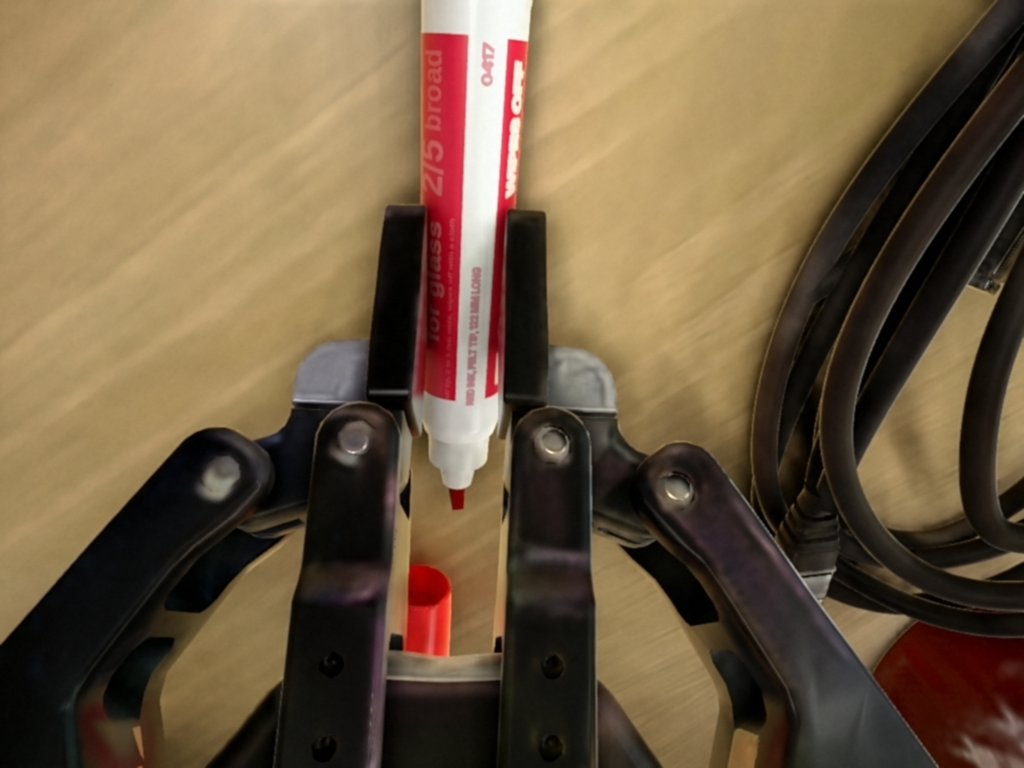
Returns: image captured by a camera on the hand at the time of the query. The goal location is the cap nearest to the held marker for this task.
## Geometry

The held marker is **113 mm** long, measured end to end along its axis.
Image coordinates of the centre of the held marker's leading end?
(456, 506)
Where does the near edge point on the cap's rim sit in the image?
(416, 606)
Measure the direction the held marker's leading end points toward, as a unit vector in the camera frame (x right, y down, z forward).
[-0.07, 0.90, 0.43]
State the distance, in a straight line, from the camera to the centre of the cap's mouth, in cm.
16.8 cm
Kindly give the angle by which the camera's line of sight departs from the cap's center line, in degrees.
48°
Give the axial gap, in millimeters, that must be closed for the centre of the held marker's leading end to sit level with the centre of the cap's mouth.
23.8 mm
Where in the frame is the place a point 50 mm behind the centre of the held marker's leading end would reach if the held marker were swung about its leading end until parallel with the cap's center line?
(481, 297)
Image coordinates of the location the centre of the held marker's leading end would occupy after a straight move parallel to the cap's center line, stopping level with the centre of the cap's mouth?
(447, 586)
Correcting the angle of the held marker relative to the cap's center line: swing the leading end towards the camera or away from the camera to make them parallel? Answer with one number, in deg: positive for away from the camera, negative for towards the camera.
-1
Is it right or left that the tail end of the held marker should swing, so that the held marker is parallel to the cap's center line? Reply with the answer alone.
right
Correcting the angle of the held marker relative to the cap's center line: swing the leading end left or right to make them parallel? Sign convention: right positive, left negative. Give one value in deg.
-4
